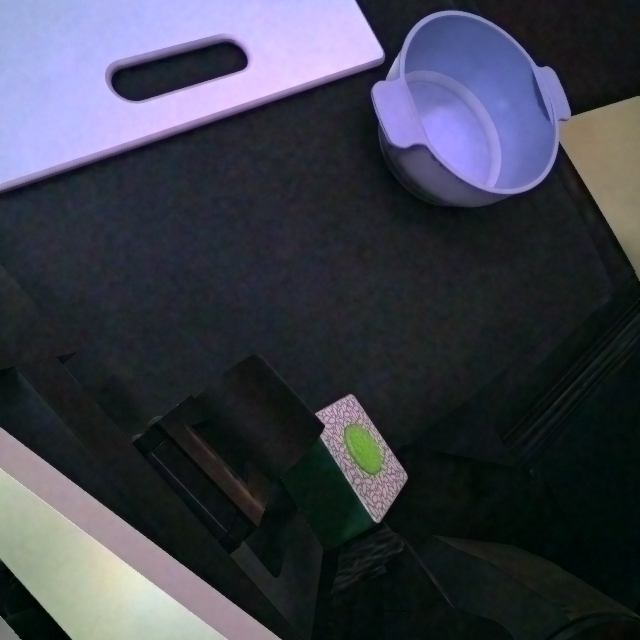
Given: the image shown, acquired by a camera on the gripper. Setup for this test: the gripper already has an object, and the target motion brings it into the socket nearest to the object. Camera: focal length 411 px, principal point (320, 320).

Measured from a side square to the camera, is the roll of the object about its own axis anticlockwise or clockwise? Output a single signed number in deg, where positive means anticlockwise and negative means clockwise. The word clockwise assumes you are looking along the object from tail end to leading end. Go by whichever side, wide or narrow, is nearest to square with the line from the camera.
+5
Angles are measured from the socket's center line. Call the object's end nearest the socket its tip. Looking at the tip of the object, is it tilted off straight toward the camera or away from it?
Away
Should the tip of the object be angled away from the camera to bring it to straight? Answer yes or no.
no
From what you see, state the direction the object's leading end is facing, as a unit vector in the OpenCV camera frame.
[-0.71, 0.60, 0.37]
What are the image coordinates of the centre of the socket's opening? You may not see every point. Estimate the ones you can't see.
(257, 496)
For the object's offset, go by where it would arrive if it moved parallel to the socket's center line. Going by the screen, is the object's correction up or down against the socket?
The correction is up on the screen.
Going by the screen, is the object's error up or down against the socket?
The error is down on the screen.
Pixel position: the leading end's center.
(318, 478)
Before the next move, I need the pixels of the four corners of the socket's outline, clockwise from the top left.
(240, 427), (298, 502), (278, 583), (201, 487)
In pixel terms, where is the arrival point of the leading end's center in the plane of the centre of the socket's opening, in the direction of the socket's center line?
(264, 510)
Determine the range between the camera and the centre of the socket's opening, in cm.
16.9 cm
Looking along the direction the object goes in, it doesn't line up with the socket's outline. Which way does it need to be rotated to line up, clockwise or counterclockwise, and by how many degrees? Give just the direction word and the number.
counterclockwise 18
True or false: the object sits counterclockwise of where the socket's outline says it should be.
False.
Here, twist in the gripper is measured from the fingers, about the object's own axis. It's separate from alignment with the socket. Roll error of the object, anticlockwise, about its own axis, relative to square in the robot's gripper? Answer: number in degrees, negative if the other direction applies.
-16
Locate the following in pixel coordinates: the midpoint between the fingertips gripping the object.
(321, 467)
